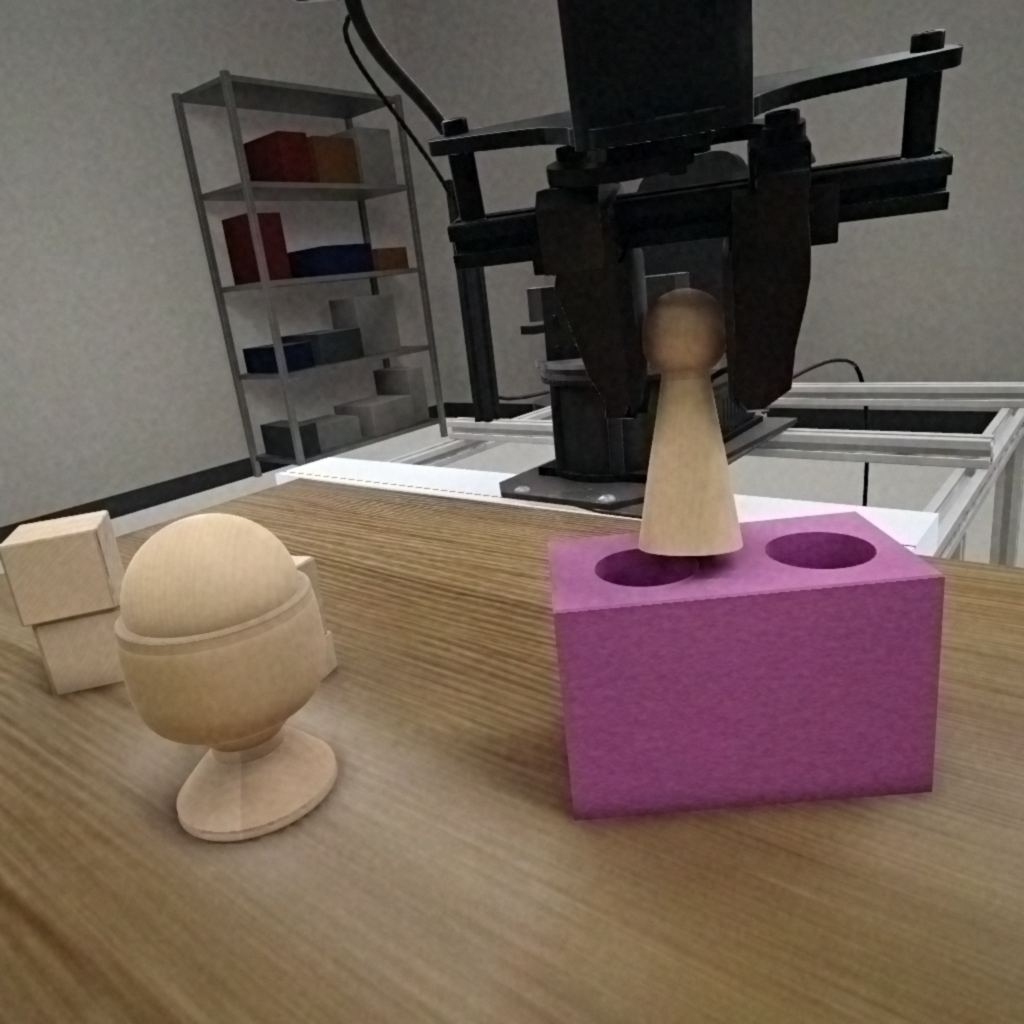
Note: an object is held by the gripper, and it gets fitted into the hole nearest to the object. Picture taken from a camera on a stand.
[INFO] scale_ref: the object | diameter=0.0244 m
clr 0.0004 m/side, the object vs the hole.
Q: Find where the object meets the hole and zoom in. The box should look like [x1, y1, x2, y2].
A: [470, 210, 940, 680]
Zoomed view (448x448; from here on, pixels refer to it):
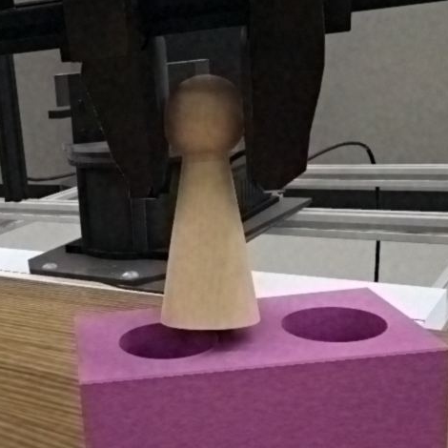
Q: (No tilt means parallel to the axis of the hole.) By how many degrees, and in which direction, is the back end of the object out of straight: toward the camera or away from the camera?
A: 10.6°, away from the camera
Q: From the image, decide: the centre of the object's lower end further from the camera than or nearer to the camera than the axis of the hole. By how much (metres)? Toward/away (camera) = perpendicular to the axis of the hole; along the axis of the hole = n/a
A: 0.0005 m nearer
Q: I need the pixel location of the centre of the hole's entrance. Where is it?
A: (167, 339)
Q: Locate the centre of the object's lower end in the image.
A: (209, 321)
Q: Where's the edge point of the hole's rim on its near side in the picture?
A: (167, 359)
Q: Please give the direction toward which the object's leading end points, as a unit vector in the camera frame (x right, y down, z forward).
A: [0.05, 0.99, 0.12]
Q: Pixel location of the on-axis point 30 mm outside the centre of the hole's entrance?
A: (160, 225)
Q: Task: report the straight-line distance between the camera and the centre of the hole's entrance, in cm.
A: 19.1 cm
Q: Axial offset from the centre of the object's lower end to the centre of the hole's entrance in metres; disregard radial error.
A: 0.0047 m
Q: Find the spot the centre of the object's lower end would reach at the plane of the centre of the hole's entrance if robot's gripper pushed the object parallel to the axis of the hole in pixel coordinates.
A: (210, 338)
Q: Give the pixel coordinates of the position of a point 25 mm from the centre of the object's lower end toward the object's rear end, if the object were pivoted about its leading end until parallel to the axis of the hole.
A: (205, 224)
